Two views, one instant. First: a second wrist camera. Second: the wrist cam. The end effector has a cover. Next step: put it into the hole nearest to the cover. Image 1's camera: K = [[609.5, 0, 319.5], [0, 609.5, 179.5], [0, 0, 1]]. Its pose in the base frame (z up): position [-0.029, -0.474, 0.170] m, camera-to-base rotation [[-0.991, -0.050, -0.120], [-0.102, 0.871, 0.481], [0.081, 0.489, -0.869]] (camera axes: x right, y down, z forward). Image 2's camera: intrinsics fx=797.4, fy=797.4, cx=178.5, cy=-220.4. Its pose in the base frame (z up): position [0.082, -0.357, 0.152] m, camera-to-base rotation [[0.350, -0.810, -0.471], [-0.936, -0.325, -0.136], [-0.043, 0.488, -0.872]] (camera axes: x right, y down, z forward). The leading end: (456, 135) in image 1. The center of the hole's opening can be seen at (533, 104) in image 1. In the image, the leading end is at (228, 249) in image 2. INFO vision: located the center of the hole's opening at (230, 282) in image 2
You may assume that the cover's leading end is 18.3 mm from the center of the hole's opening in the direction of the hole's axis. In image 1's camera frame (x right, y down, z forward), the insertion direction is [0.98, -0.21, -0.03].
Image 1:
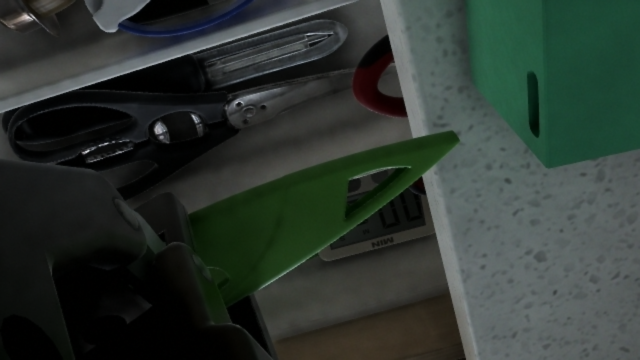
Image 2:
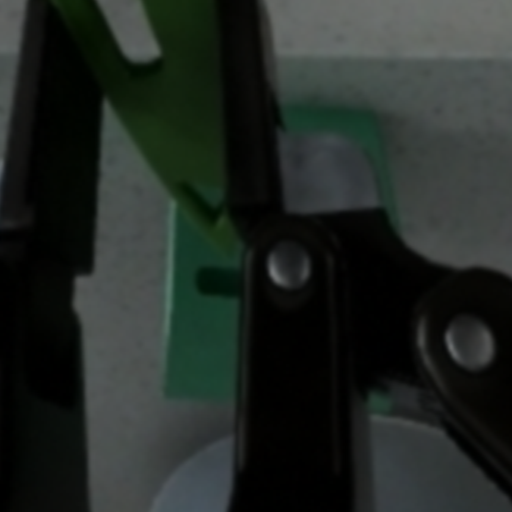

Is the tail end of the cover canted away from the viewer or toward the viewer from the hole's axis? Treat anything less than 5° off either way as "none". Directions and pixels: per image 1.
none
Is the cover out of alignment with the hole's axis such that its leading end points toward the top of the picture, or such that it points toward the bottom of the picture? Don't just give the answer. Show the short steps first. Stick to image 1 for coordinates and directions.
Leading end at (456, 135)
50 mm back along its center line: (253, 235)
If it were straight, that would be at (233, 185)
The difference has a component of 53.6 px toward the bottom of the picture
At about 4.49 px/mm, that's 53.6 / 4.49 = 11.9 mm
Its tail end leans asin(11.9 / 50) = 14° that way, so its leading end points toward the top of the picture
Final answer: up
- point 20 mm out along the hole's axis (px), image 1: (444, 124)
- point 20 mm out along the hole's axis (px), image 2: (237, 229)
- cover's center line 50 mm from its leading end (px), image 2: (185, 104)
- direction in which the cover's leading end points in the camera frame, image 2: [0.19, 0.83, 0.53]
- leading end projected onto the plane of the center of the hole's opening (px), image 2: (222, 297)
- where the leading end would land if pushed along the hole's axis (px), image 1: (539, 117)
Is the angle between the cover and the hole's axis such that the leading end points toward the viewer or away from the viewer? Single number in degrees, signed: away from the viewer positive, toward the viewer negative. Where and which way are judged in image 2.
6
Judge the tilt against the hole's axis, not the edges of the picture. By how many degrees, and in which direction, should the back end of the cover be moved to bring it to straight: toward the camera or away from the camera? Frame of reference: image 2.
6°, away from the camera
